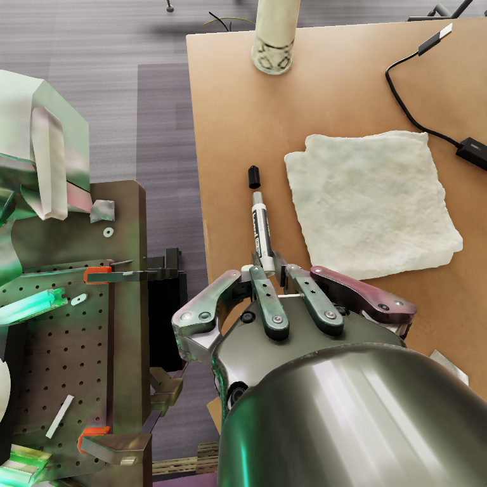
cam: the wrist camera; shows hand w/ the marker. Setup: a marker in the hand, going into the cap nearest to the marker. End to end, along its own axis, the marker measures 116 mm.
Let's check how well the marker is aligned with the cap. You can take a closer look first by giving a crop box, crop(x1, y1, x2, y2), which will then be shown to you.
crop(210, 170, 310, 270)
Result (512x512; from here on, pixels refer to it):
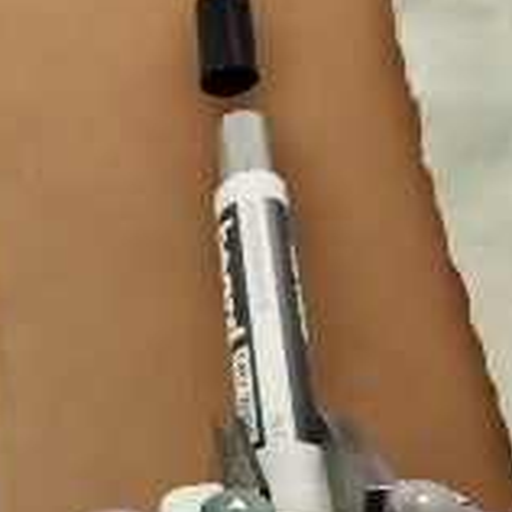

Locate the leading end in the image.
(241, 128)

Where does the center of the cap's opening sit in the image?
(229, 81)

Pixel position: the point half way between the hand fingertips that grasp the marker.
(280, 457)

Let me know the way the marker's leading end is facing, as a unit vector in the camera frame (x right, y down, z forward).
[-0.05, -0.86, 0.50]

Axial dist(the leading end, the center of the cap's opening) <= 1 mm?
No

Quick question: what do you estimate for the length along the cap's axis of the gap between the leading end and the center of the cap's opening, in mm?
14 mm

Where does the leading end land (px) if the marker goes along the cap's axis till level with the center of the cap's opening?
(236, 80)

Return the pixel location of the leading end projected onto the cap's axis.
(233, 129)

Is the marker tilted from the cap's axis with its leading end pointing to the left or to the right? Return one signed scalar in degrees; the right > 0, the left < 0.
-1

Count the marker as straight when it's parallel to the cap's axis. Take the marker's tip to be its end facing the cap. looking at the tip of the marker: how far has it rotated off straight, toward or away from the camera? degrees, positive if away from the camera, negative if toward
+21°

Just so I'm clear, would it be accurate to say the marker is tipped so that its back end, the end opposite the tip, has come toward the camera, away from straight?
Yes

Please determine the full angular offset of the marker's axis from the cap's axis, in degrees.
21°
